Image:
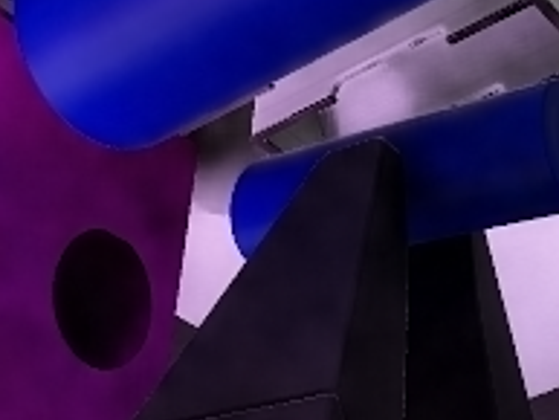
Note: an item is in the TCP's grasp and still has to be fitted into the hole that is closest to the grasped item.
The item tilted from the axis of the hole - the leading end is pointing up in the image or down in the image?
Up
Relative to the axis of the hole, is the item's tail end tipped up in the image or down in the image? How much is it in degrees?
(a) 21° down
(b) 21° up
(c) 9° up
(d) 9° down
d
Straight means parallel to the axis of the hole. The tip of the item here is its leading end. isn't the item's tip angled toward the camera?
no
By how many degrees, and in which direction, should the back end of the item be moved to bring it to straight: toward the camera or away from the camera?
8°, away from the camera
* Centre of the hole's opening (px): (104, 296)
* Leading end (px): (264, 215)
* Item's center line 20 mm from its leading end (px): (377, 188)
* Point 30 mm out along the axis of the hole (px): (262, 220)
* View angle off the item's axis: 47°
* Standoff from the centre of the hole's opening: 30.3 mm
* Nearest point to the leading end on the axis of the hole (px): (264, 219)
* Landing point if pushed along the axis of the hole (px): (105, 292)
